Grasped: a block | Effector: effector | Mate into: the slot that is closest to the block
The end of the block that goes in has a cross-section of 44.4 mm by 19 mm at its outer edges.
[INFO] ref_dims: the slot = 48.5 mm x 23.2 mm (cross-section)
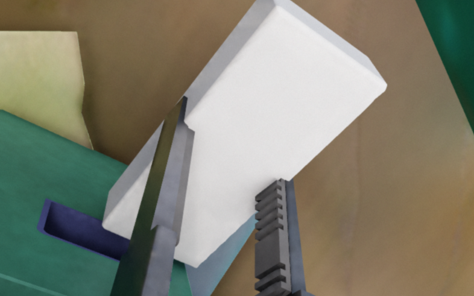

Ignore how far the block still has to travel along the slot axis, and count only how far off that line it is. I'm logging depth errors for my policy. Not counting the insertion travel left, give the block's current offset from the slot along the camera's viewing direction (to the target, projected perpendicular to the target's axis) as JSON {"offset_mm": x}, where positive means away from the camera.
{"offset_mm": 12}
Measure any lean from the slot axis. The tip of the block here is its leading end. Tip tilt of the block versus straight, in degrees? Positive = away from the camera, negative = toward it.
+18°
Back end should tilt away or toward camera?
away
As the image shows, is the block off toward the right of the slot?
Yes
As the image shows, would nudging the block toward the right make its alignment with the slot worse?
Yes
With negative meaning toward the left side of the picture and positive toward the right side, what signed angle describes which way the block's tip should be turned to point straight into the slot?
+8°
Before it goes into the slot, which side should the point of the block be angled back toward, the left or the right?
It should be angled back toward the right.
